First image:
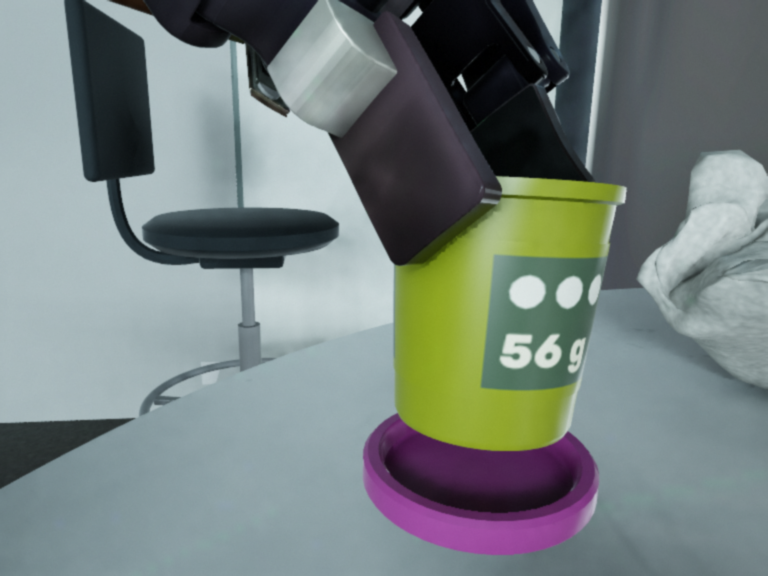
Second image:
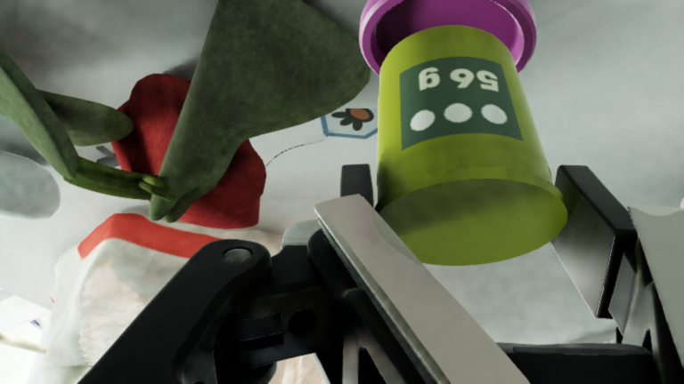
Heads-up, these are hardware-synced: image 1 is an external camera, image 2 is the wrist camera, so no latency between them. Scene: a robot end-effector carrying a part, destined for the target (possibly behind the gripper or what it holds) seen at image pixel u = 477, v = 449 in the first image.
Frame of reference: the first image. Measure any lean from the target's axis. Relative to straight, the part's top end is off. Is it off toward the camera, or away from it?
away
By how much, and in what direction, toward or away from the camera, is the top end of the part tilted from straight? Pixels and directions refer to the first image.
6° away from the camera
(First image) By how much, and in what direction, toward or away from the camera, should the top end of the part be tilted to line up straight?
6° toward the camera
